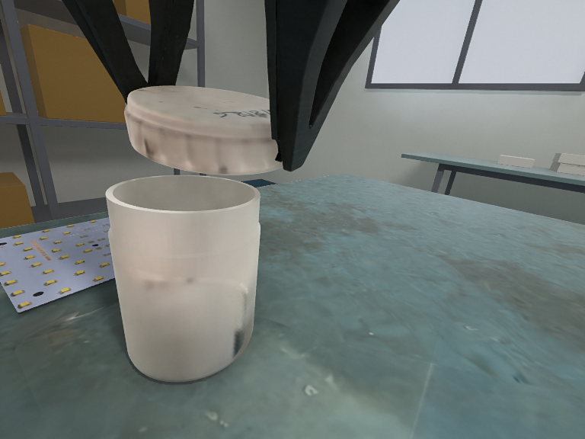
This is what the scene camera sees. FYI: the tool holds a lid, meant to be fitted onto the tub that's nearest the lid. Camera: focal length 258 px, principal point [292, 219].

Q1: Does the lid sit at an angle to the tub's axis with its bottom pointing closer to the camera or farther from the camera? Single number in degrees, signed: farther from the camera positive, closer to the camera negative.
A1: +13
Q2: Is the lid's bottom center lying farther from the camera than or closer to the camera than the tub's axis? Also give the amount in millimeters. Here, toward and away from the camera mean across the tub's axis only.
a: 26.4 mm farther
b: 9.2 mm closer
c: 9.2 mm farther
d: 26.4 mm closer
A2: c
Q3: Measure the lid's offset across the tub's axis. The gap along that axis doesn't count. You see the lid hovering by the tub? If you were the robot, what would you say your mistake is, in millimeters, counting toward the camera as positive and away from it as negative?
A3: -9.2 mm
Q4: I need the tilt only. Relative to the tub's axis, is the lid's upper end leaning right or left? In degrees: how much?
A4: left, 1°
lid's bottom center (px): [220, 143]
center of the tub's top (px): [190, 189]
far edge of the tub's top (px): [193, 175]
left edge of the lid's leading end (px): [132, 137]
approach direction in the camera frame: [-0.10, 0.93, 0.35]
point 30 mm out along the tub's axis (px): [187, 104]
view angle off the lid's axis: 72°
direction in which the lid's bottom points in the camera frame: [-0.16, 0.83, 0.54]
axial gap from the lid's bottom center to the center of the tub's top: 17.2 mm
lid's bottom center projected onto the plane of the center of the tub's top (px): [220, 184]
